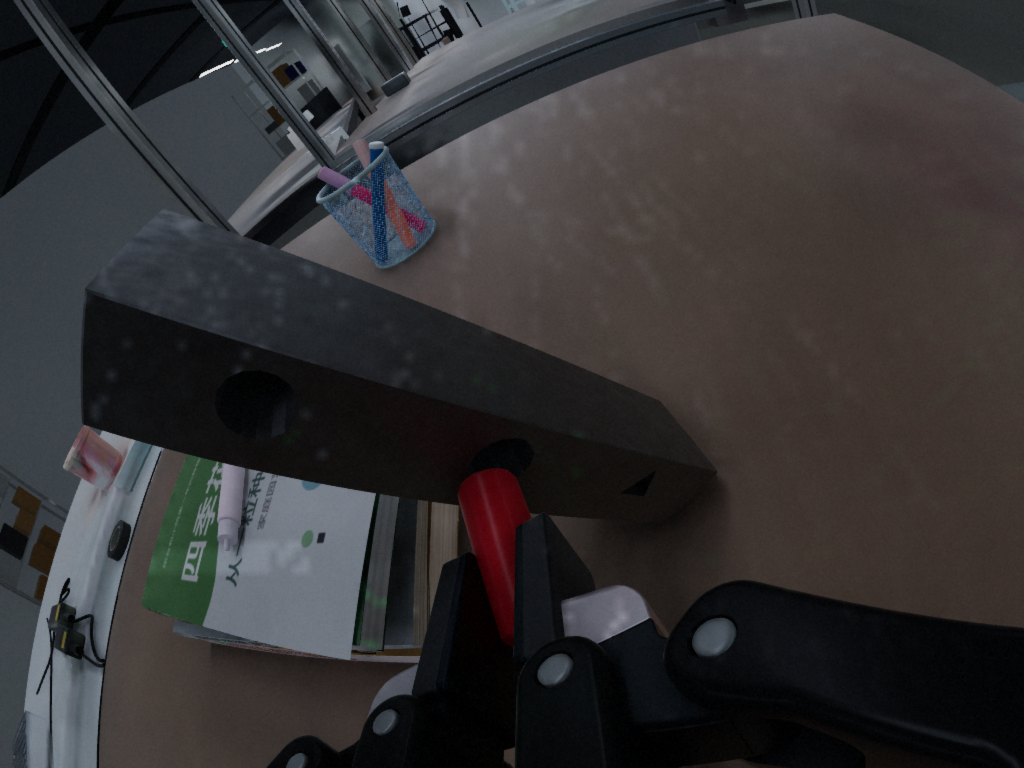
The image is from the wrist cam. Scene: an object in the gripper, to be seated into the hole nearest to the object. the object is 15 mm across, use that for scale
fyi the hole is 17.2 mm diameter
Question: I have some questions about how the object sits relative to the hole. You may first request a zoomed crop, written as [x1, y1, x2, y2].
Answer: [400, 400, 590, 590]
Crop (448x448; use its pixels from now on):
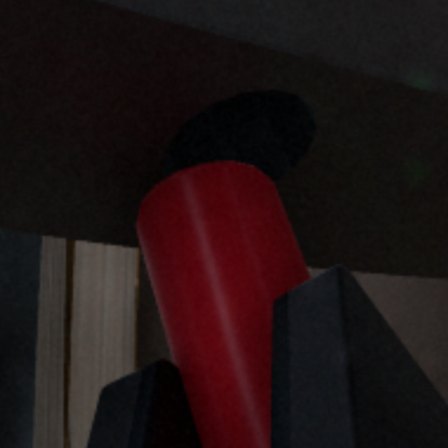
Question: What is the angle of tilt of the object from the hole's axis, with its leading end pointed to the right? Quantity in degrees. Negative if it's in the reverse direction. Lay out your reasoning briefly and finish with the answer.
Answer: Leading end at x=203, y=200
20 mm back along its center line: x=258, y=366
If it were straight, that would be at x=268, y=360
The difference has a component of 11.9 px to the left
At about 10.71 px/mm, that's 11.9 / 10.71 = 1.1 mm
Its back end leans asin(1.1 / 20) = 3° that way, so its leading end points to the right
Final answer: 3
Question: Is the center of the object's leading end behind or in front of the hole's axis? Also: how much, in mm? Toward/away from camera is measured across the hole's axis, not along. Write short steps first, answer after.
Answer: Leading end at x=203, y=200, hole at x=240, y=148
Gap along the axis ≈ 4.4 mm
Pushed straight in, it lands at x=190, y=169
Its miss has a component of 0.2 px away from the viewer
Scale that way ≈ 5.65 px/mm
Offset = 0.2 / 5.65 = 0.0 mm
Final answer: 0.0 mm
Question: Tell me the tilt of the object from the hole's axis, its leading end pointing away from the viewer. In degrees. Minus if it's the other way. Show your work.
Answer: If it were straight, the object would be seen about 55° from end-on
It's seen about 56° from end-on
Its back end leans 56 - 55 = 1° away from the viewer, so its leading end points toward the viewer
Final answer: -1
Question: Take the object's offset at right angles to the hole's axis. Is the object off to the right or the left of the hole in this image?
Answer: The left
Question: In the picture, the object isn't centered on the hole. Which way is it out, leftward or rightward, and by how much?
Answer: Leftward, 5.8 mm
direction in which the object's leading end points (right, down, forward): [-0.29, -0.64, 0.71]
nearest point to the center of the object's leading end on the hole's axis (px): x=254, y=178
